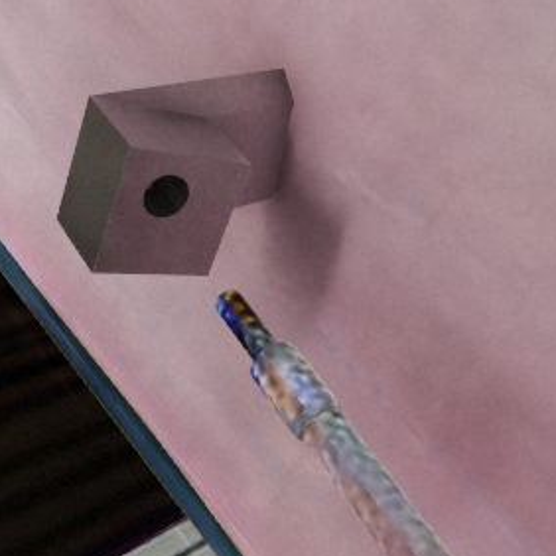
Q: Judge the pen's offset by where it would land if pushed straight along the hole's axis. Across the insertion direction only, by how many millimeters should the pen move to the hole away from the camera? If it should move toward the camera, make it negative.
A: -2 mm
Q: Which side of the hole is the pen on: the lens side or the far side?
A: the far side
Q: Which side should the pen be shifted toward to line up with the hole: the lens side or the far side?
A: the lens side
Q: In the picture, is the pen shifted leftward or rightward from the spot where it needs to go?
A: It's shifted leftward.
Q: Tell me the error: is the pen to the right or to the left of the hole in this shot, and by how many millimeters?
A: To the left, 4 millimeters
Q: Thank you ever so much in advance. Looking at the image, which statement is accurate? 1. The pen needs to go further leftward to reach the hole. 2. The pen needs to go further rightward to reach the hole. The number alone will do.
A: 2
